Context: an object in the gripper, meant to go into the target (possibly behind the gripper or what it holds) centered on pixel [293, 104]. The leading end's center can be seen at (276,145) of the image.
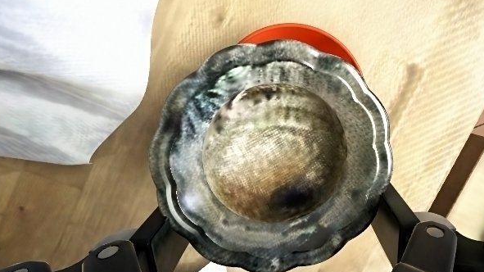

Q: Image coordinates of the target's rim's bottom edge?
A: (294,175)
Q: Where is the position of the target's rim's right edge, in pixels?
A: (364,103)
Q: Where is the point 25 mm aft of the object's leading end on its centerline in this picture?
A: (277,160)
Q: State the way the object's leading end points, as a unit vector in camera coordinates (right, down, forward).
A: [-0.14, -0.14, 0.98]
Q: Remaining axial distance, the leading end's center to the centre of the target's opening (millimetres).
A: Hard to tell when looking along the axis: about 0 to 6 mm. A look from the side would help.
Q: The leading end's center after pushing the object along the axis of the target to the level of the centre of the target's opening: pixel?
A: (276,144)
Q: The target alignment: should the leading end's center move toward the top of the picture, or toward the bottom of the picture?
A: up
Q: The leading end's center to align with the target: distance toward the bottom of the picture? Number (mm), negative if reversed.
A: -19.5
